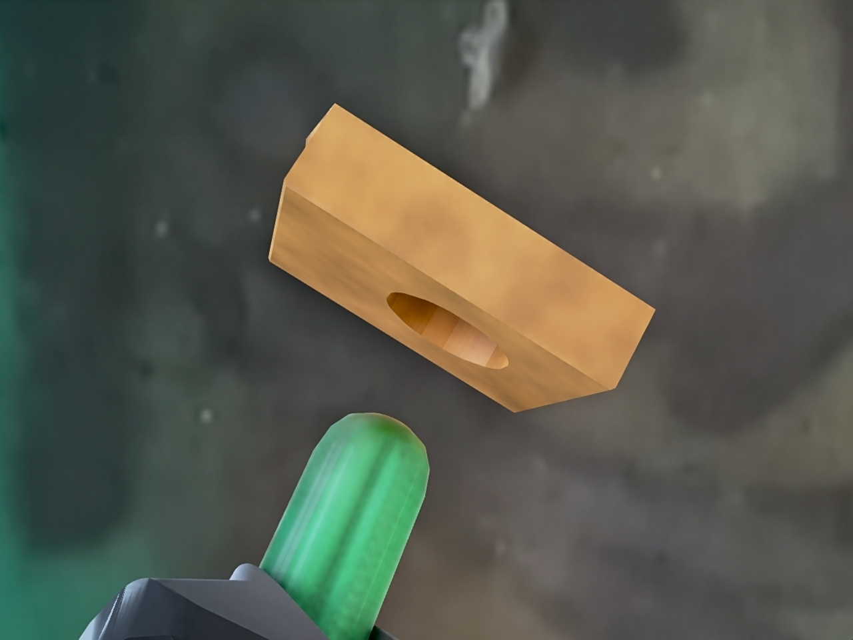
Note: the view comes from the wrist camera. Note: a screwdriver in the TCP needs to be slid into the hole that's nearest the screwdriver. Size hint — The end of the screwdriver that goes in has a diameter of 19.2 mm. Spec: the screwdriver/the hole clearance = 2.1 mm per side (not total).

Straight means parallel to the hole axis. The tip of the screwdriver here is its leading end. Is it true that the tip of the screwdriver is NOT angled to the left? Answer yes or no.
no
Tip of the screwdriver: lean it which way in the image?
Right
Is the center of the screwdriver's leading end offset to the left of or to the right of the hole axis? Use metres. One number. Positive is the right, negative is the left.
-0.0004
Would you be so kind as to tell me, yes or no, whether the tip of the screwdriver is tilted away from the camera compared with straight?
Yes
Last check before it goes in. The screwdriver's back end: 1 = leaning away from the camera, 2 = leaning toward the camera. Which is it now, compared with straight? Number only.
2
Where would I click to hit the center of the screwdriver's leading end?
[390, 423]
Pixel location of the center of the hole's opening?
[446, 331]
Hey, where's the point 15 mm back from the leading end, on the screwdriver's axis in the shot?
[354, 505]
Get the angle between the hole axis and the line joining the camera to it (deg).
75.1
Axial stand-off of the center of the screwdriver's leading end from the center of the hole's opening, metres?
0.0184 m
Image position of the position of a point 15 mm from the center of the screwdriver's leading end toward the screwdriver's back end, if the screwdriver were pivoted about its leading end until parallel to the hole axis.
[344, 503]
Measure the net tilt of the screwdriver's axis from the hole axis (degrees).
12.5
